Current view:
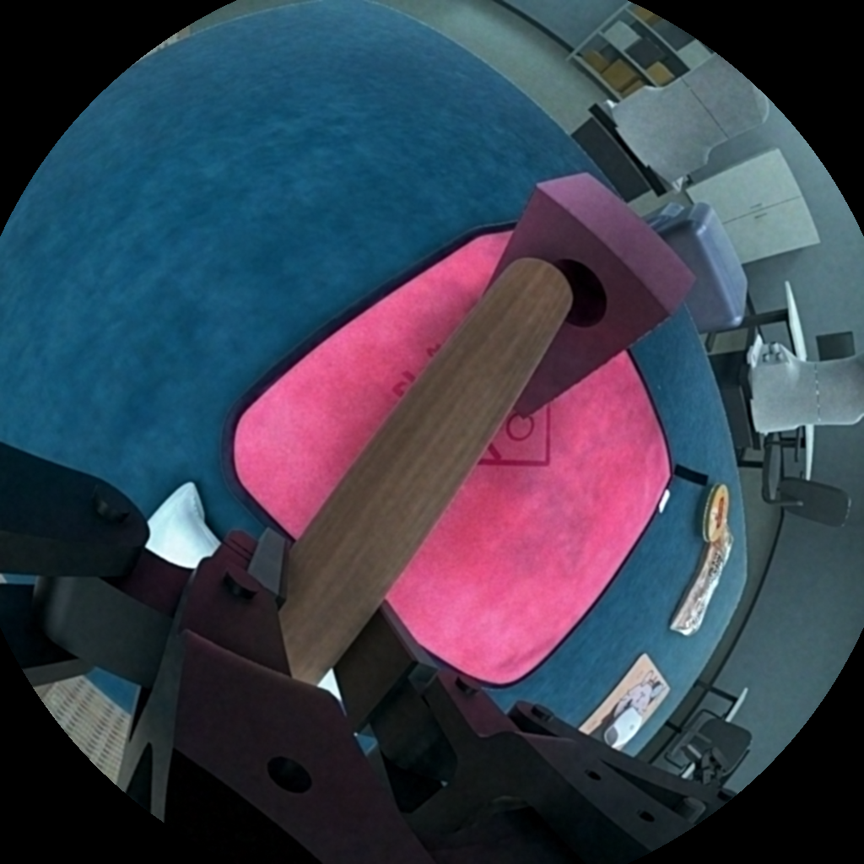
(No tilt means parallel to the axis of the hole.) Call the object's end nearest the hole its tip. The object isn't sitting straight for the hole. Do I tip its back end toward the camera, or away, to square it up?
Away

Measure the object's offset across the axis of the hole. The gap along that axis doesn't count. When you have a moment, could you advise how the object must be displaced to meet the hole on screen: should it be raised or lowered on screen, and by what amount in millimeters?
Lowered, 8.7 mm

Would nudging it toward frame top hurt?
Yes

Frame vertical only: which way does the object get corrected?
Toward the bottom

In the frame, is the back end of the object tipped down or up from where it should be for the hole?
down

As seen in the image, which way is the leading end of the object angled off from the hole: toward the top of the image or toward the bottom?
top

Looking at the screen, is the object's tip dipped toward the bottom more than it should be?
No

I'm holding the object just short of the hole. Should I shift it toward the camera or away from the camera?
I should shift it toward the camera.

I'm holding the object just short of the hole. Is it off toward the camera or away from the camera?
It's off away from the camera.
